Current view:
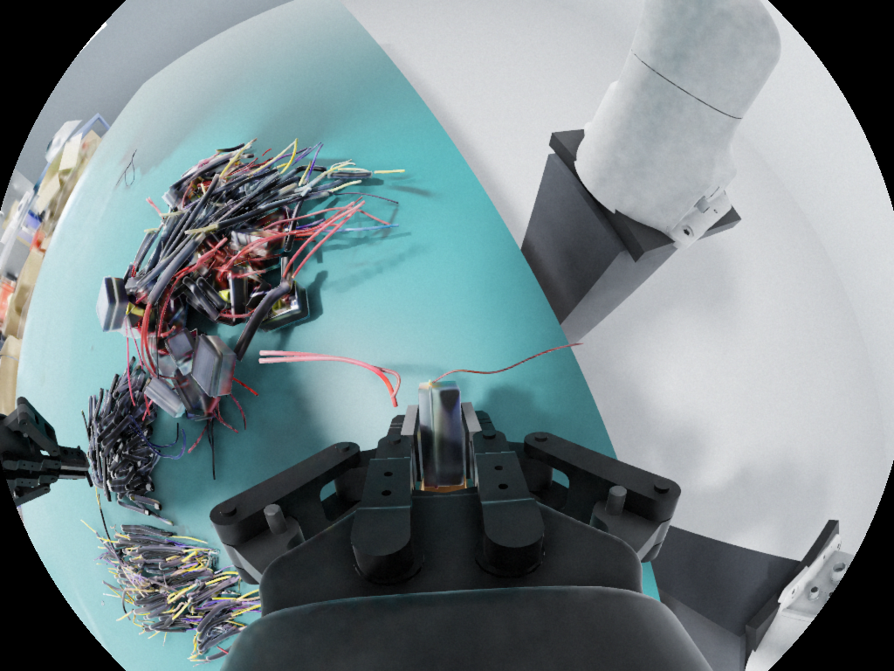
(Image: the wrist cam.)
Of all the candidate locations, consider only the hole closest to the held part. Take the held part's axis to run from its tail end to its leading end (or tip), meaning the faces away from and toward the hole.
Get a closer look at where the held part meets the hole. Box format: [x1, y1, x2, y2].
[360, 310, 590, 540]
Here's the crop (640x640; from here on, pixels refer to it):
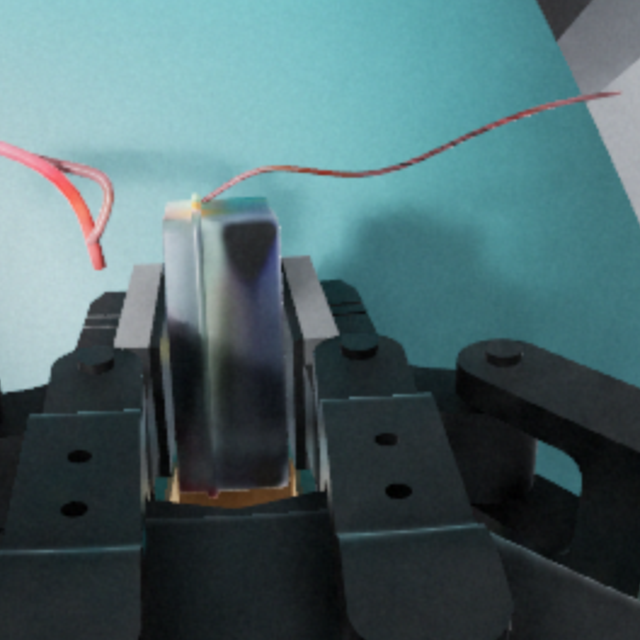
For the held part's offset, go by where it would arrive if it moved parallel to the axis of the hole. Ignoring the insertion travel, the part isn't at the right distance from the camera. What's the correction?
Bring it closer to the camera.
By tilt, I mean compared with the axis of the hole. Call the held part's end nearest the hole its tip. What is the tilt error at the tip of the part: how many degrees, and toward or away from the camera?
2.4° toward the camera
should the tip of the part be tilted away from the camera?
yes
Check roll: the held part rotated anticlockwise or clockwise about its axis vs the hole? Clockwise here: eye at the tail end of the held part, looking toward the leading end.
anticlockwise
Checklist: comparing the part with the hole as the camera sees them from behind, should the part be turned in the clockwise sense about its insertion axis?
Yes
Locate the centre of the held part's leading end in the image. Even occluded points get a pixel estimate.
[231, 469]
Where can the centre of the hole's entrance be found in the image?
[233, 502]
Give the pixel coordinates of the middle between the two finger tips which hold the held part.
[225, 326]
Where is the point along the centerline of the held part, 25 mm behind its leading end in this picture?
[223, 334]
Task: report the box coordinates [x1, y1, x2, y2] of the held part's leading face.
[180, 440, 286, 504]
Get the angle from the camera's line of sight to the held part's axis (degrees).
64.5
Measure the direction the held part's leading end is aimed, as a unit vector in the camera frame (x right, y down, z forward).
[0.05, 1.00, 0.00]
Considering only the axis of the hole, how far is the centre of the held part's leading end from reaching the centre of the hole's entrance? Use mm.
3.7 mm
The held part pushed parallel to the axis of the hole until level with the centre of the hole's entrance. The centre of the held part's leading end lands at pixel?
[232, 487]
